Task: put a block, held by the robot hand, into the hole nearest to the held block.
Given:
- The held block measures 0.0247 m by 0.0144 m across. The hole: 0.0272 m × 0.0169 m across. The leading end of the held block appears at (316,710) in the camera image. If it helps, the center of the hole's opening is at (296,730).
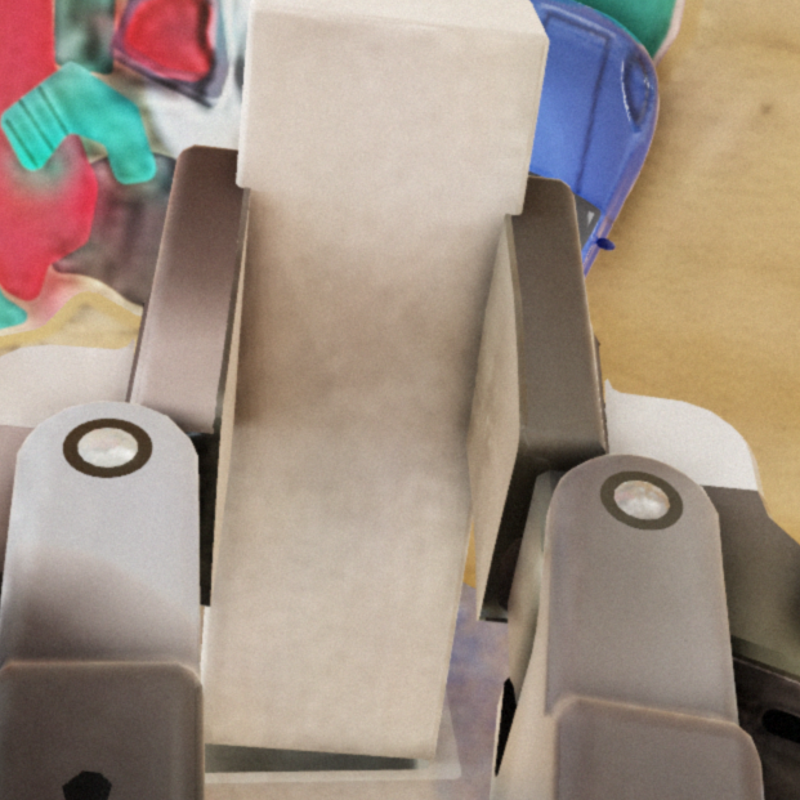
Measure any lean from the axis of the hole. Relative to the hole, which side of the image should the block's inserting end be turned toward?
Right
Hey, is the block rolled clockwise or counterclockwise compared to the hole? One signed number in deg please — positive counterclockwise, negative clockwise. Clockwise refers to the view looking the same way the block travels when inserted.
-1
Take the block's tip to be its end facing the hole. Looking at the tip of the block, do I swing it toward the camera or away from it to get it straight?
Toward
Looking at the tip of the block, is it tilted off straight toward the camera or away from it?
Away
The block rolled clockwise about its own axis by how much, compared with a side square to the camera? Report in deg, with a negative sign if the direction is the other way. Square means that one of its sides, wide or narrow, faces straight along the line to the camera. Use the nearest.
-3
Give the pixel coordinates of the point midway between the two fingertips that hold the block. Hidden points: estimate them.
(367,249)
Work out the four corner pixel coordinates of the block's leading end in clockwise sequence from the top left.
(205,661), (427,678), (434,763), (194,745)
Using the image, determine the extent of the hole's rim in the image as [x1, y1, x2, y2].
[162, 691, 429, 773]
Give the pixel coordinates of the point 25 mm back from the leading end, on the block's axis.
(339,509)
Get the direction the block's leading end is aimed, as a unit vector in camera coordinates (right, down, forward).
[-0.12, 0.88, 0.45]
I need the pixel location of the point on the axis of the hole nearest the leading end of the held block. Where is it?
(296,709)
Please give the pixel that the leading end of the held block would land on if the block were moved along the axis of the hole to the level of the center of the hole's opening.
(316,731)
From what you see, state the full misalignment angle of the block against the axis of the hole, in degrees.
11
